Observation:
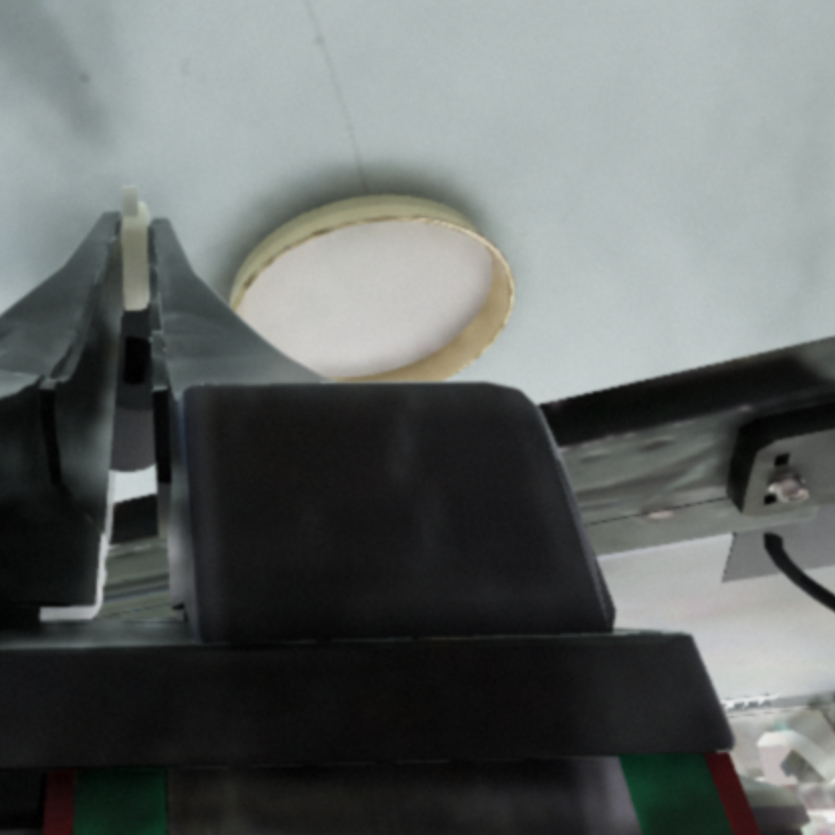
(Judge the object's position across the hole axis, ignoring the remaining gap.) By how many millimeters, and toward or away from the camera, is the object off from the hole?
1.2 mm away from the camera.

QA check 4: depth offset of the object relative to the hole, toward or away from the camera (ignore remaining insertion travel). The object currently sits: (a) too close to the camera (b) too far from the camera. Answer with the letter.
b

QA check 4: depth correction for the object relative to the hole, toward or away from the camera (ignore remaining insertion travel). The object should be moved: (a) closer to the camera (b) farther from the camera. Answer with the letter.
a

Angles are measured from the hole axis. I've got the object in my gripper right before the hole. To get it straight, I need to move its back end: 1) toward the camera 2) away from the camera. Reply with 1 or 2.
1

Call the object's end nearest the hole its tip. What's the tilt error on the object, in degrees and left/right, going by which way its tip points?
10° right

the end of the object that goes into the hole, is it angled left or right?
right

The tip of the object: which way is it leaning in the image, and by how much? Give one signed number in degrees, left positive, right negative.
-10°

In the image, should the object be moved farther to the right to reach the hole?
Yes

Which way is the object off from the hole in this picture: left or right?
left

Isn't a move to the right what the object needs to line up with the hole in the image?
Yes
